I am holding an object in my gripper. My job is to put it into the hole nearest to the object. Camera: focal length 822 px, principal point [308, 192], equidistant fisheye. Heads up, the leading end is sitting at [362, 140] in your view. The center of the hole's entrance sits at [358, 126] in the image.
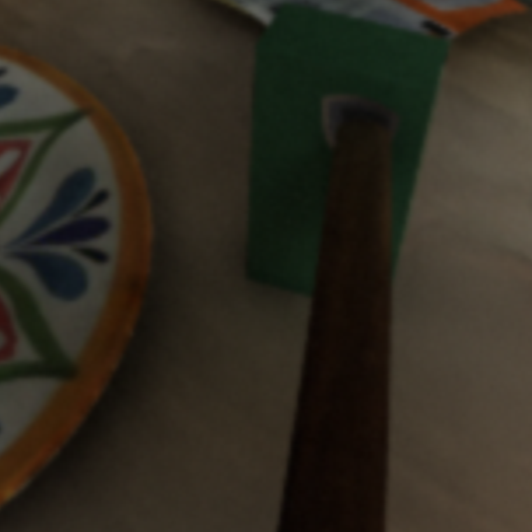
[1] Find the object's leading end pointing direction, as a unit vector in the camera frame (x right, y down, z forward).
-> [0.09, -0.53, 0.84]

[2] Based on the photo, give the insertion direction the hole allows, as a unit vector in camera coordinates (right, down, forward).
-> [0.29, -0.64, 0.71]

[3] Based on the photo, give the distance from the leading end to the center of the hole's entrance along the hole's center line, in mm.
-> 2.7 mm

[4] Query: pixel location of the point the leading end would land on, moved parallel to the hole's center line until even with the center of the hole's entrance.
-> [364, 134]

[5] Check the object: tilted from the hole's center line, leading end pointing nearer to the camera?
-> no

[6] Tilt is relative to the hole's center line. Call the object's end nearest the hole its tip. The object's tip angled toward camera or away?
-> away

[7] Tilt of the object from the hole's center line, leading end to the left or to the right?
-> left

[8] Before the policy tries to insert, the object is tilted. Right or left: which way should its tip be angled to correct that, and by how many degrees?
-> Right, 8 degrees
